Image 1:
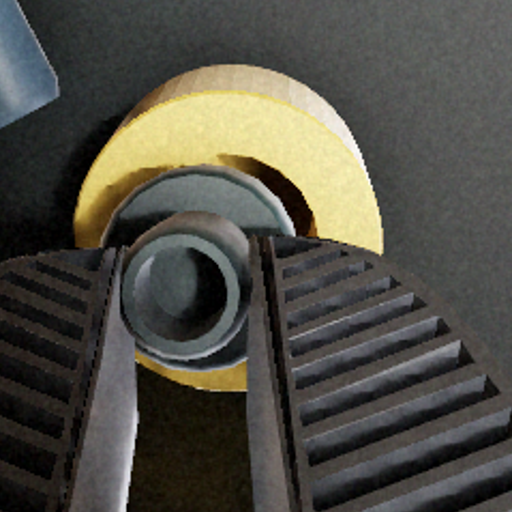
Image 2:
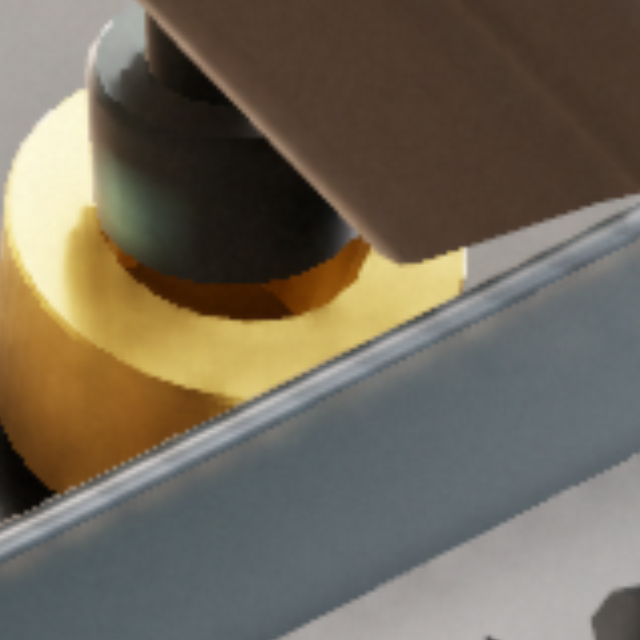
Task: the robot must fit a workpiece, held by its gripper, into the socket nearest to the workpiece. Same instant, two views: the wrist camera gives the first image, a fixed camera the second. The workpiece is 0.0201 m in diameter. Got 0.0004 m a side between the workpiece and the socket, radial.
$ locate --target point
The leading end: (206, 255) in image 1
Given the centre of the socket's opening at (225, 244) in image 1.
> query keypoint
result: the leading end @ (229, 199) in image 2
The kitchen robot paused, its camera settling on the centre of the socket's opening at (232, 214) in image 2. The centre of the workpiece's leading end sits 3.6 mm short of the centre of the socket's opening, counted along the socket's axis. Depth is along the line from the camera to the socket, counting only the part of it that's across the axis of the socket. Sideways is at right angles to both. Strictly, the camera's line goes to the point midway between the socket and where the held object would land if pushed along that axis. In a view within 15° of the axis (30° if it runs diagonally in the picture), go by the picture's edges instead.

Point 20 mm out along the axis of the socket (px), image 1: (216, 305)
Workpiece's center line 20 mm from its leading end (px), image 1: (191, 277)
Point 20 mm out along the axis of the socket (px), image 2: (289, 21)
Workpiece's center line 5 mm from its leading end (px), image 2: (230, 149)
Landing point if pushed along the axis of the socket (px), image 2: (220, 229)
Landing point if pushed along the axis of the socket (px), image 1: (208, 246)
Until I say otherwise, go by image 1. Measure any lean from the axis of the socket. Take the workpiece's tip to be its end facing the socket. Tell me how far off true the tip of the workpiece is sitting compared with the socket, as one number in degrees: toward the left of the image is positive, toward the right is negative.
-3°
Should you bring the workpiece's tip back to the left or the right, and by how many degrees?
The left, 3°
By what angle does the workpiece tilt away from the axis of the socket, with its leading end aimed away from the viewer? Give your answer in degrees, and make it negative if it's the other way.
11
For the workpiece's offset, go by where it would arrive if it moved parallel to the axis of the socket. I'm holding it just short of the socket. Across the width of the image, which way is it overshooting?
To the left.
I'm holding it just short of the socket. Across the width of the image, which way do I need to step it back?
To the right.
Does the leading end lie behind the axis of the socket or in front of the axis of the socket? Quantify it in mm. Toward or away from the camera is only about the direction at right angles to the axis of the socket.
1 mm behind
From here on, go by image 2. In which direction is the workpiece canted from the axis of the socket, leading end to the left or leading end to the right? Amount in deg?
11° right
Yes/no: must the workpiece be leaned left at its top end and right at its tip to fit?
no
